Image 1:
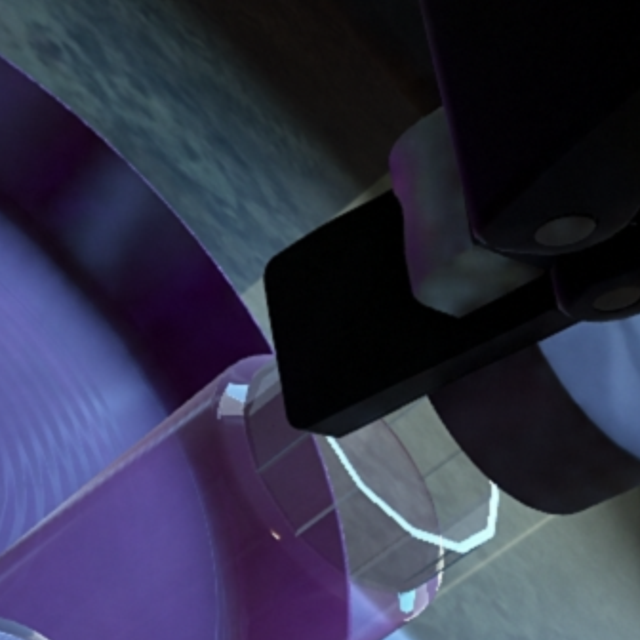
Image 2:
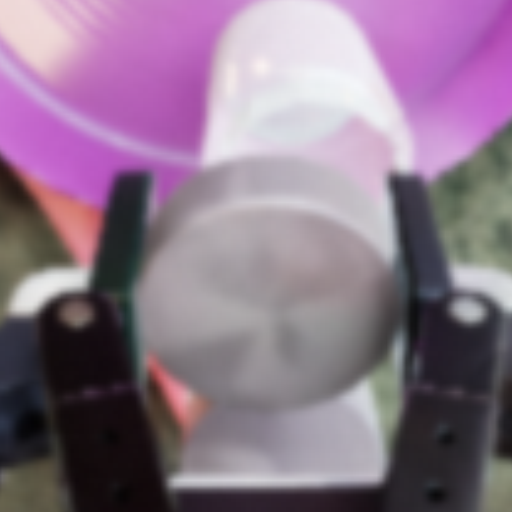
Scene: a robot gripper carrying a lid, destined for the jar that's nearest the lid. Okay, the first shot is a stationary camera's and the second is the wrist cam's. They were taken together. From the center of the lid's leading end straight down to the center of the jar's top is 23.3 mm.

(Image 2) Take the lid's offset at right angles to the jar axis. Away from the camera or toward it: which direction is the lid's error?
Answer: Away from the camera.
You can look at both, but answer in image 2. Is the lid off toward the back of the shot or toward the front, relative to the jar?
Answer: Toward the back
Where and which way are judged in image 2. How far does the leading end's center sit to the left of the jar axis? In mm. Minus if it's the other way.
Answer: 9
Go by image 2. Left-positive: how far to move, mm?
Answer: -9 mm
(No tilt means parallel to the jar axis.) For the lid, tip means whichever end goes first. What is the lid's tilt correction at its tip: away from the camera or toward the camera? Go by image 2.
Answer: The tip needs 11° away from the camera.
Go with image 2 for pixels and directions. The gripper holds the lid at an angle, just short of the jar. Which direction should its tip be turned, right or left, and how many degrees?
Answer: Left, 2 degrees
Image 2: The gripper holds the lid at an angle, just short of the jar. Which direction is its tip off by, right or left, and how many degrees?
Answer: Right, 2 degrees
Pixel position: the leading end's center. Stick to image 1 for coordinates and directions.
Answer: (509, 350)
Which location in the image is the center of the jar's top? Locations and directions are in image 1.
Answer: (405, 431)
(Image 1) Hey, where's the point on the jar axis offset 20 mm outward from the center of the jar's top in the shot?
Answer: (516, 348)
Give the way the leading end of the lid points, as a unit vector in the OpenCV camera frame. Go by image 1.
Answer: [-0.80, 0.40, 0.46]
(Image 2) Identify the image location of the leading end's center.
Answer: (269, 260)
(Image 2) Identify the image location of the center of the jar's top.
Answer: (312, 187)
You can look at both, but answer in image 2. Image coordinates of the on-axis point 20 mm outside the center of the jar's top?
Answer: (319, 227)
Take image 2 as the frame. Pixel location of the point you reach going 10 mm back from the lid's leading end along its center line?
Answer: (269, 295)
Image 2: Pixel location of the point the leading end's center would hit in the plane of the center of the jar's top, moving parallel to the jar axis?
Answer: (266, 210)
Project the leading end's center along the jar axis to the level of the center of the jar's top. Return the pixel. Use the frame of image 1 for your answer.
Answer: (374, 451)
